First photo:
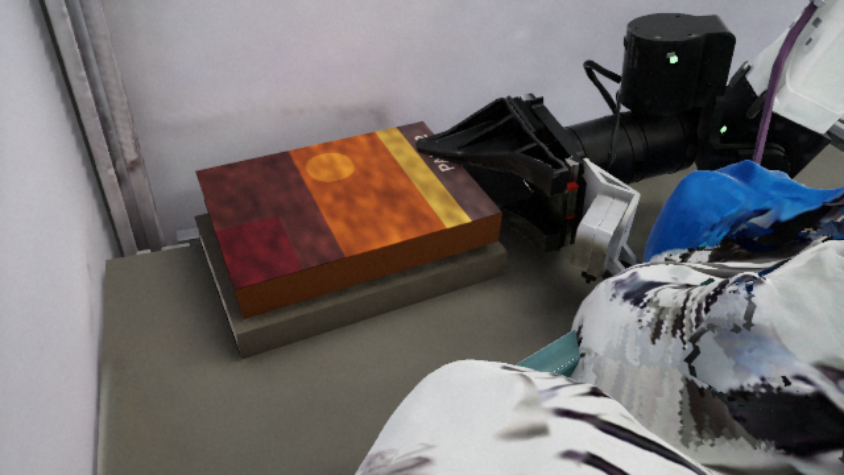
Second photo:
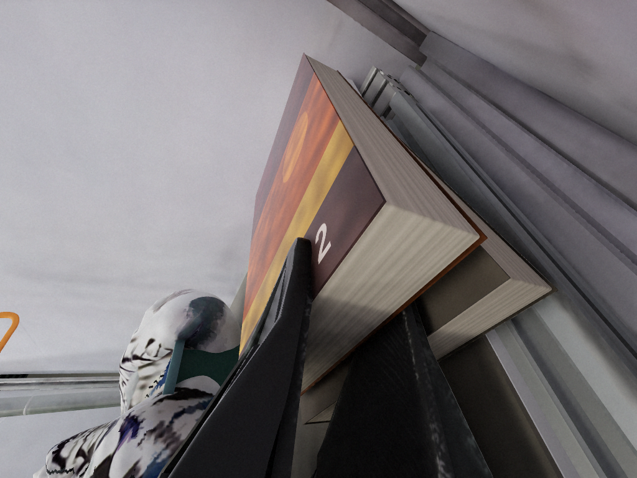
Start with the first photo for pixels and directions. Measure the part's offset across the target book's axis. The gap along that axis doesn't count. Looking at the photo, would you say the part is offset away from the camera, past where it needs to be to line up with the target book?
Yes

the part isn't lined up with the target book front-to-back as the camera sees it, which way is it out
back, away from the camera

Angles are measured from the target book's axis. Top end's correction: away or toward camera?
away

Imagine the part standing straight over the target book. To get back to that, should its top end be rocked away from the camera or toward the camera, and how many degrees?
Away from the camera, 1.8 degrees.

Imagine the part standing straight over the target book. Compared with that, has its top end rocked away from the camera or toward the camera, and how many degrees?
Toward the camera, 1.8 degrees.

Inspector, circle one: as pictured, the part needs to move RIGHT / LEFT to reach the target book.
Right

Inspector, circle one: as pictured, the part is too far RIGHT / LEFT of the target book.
Left

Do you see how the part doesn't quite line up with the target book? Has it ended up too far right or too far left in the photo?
It's ended up too far left.

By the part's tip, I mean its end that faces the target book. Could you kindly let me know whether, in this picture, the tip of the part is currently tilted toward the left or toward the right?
The tip is tilted toward the right.

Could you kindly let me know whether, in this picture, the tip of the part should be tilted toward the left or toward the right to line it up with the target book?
The tip should be tilted toward the left.

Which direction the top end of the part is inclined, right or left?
It is inclined to the left.
